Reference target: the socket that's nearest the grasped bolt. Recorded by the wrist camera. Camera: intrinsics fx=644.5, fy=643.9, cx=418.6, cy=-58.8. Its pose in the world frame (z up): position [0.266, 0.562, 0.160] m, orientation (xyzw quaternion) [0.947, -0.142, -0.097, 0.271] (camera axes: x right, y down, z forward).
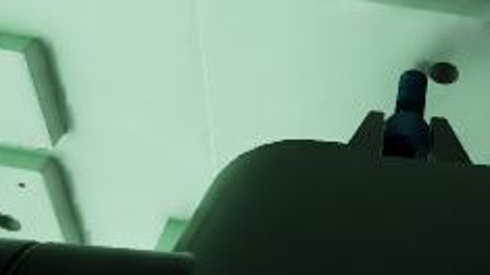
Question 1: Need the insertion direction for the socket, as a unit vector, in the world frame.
[0.00, 0.00, -1.00]
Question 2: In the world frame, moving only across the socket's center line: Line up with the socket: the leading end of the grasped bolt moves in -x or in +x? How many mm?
7.9 mm +x
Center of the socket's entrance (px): [444, 73]
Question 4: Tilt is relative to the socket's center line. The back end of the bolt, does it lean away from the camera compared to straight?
No
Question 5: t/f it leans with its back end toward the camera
true
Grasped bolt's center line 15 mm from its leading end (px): [408, 115]
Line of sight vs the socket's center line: 45 degrees
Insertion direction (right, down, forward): [0.11, -0.54, 0.83]
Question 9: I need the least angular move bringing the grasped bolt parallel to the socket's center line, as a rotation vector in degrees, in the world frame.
[3, -2, 0]
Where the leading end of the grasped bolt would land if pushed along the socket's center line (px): [415, 69]
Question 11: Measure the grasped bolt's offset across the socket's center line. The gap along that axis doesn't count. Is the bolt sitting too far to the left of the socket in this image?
Yes
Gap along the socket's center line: 4.0 mm
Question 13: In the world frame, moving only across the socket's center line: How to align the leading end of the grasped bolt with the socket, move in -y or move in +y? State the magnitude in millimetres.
3.6 mm -y
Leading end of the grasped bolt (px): [413, 78]
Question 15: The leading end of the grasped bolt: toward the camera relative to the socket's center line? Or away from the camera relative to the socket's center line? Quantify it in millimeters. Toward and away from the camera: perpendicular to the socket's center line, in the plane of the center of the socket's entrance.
0.1 mm toward
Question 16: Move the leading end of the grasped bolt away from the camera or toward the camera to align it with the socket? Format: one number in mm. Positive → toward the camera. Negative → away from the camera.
-0.1
